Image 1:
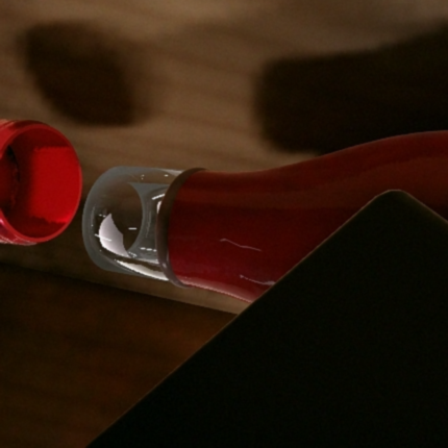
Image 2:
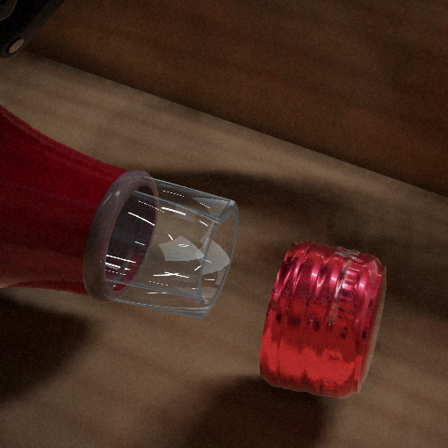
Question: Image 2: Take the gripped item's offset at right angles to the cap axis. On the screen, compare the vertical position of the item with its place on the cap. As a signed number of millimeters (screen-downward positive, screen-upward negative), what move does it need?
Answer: +7.1 mm
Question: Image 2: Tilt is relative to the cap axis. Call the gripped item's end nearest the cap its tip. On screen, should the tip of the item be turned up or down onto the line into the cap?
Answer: up
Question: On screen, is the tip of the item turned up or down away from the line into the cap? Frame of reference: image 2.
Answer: down
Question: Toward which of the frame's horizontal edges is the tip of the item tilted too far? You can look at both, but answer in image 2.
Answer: Toward the bottom edge
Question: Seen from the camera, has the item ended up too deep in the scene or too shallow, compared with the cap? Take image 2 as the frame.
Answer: Too deep
